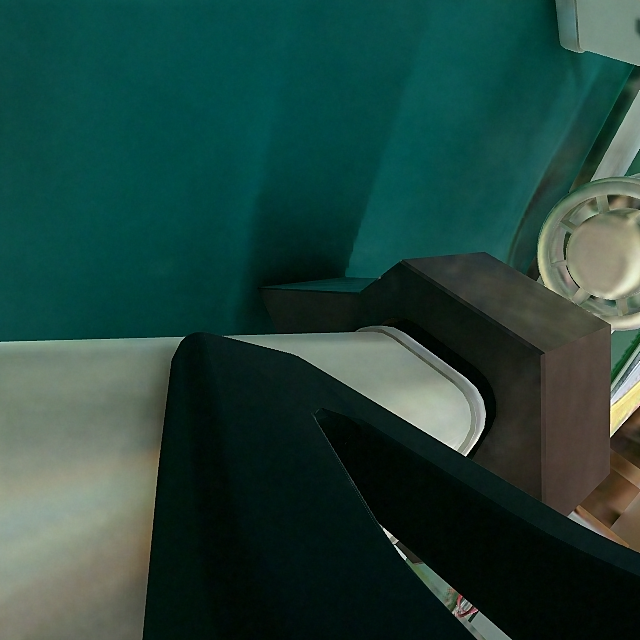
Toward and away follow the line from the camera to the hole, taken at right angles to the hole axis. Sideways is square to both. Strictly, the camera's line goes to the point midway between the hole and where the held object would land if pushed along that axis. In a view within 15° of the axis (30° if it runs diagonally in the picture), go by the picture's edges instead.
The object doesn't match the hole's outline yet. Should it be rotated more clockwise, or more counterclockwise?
It should be rotated more counterclockwise.
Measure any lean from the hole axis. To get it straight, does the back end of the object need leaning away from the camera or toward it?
Away from the camera
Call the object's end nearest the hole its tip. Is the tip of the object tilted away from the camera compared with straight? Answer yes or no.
yes
